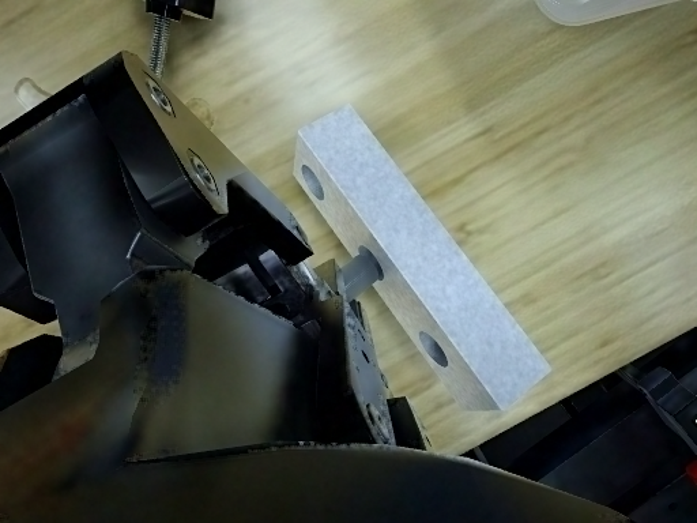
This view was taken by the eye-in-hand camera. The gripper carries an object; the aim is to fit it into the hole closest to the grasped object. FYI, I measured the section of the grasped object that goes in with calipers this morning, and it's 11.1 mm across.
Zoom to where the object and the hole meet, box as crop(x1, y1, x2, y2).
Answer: crop(300, 200, 440, 340)
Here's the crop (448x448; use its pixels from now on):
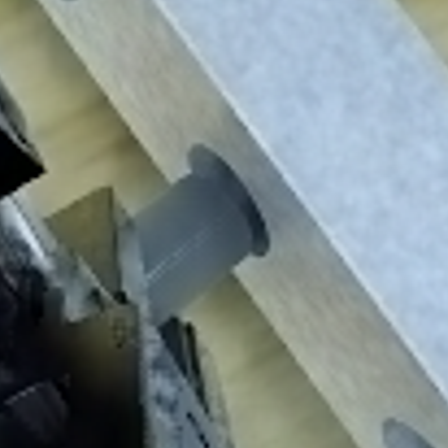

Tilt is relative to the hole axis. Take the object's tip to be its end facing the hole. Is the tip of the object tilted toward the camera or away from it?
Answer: away
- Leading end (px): (216, 214)
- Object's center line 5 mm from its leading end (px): (184, 240)
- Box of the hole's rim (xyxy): [188, 144, 269, 257]
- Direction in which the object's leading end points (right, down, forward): [0.70, -0.55, 0.46]
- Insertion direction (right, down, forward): [0.80, -0.52, 0.29]
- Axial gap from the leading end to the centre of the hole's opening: 2.1 mm
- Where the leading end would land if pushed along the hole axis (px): (232, 204)
